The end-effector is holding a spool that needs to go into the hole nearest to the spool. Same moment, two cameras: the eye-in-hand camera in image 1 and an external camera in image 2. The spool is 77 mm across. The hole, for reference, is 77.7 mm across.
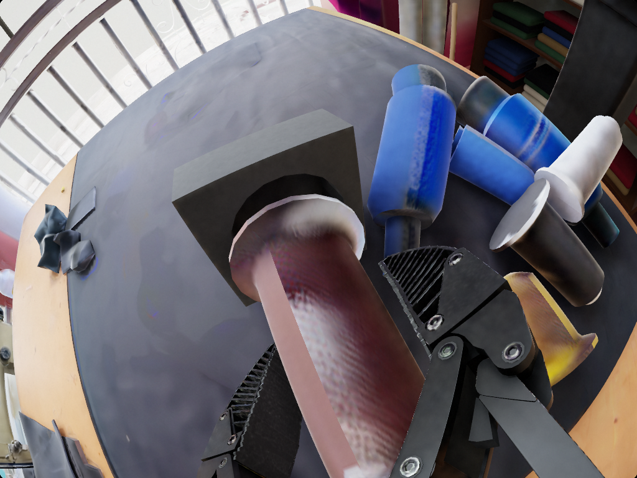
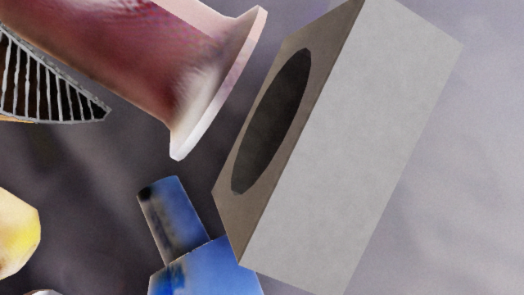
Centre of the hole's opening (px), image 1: (291, 228)
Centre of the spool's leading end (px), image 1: (298, 255)
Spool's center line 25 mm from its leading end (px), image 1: (313, 288)
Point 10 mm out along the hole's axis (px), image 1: (296, 238)
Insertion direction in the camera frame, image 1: [-0.40, -0.61, 0.68]
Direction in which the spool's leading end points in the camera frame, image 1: [-0.33, -0.61, 0.72]
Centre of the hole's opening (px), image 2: (267, 121)
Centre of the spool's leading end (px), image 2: (219, 85)
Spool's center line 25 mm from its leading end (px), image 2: (170, 55)
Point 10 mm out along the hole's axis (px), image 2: (249, 112)
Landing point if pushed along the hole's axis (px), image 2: (273, 113)
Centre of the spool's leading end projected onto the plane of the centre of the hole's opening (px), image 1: (283, 226)
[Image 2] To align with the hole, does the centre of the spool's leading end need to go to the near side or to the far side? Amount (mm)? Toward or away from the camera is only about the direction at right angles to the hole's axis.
5 mm to the far side
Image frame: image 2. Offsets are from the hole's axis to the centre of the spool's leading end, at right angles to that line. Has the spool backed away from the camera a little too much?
No
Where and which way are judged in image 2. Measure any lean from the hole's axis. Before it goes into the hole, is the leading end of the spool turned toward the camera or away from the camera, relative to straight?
away
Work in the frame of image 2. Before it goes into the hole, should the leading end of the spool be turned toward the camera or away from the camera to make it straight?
toward
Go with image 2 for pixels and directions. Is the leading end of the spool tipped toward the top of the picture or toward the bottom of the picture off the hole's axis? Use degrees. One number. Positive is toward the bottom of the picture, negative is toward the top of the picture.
4
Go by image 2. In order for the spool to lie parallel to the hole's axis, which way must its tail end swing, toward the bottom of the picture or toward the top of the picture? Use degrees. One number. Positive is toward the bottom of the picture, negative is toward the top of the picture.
4
